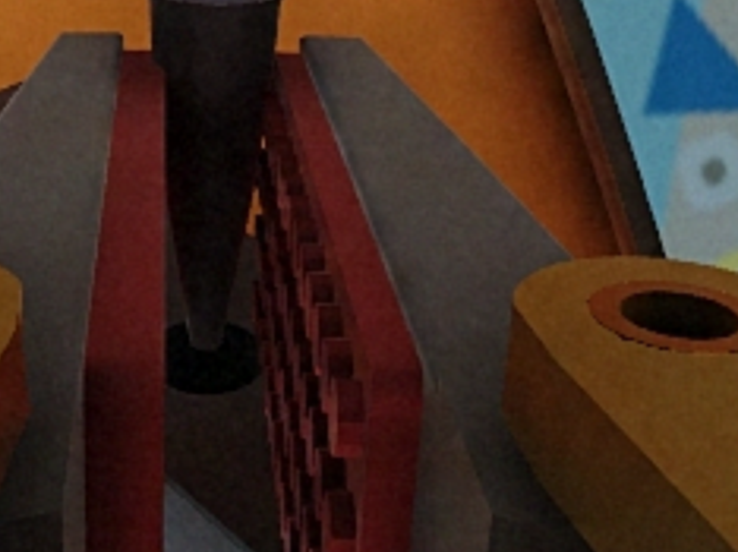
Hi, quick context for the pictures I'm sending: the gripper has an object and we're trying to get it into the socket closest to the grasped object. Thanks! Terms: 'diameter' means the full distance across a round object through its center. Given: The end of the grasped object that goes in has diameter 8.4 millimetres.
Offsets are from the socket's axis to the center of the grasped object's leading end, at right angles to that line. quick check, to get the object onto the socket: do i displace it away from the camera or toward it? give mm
away from the camera, 5.5 mm

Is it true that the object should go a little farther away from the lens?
Yes
